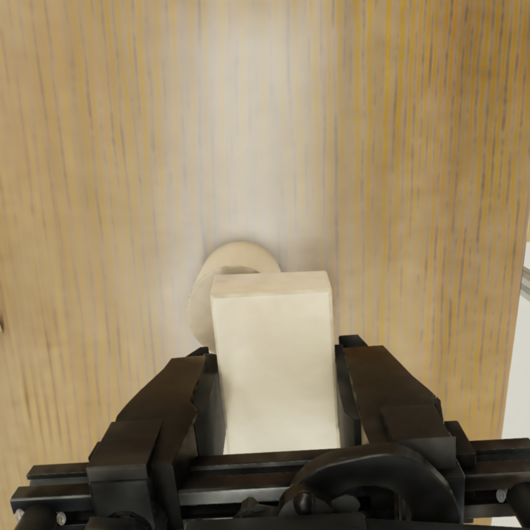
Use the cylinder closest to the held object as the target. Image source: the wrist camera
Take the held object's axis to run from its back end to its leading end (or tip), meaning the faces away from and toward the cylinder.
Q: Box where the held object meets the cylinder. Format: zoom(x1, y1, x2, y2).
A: zoom(90, 220, 400, 530)
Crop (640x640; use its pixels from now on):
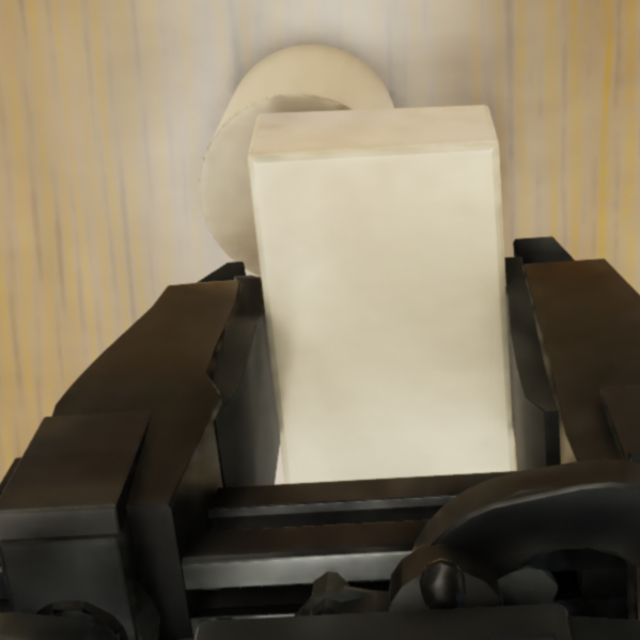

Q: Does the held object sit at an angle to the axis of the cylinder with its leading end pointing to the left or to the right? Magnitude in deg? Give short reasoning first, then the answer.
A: Leading end at x=390, y=312
10 mm back along its center line: x=390, y=352
If it were straight, that would be at x=391, y=350
The difference has a component of 0.7 px to the left
At about 7.71 px/mm, that's 0.7 / 7.71 = 0.1 mm
Its back end leans asin(0.1 / 10) = 1° that way, so its leading end points to the right
=> right, 1°

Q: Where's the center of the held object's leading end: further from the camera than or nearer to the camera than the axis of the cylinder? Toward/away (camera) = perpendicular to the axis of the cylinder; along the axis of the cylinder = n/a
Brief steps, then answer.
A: Leading end at x=390, y=312, cylinder at x=298, y=192
Gap along the axis ≈ 10.9 mm
Pushed straight on, it lands at x=389, y=277
Its miss has a component of 78.2 px further from the camera
Scale that way ≈ 6.27 px/mm
Offset = 78.2 / 6.27 = 12.5 mm
=> further

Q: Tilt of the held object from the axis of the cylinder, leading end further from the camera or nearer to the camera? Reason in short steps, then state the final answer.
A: If it were straight, the held object would be seen about 28° from end-on
It's seen about 30° from end-on
Its back end leans 30 - 28 = 2° further from the camera, so its leading end points nearer to the camera
=> nearer

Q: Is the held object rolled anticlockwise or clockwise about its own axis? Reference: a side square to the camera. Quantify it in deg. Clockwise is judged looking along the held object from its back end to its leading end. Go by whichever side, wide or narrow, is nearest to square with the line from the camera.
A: anticlockwise, 4°
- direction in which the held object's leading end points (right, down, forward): [0.03, -0.32, 0.95]
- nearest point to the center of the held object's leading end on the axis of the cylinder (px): x=292, y=222
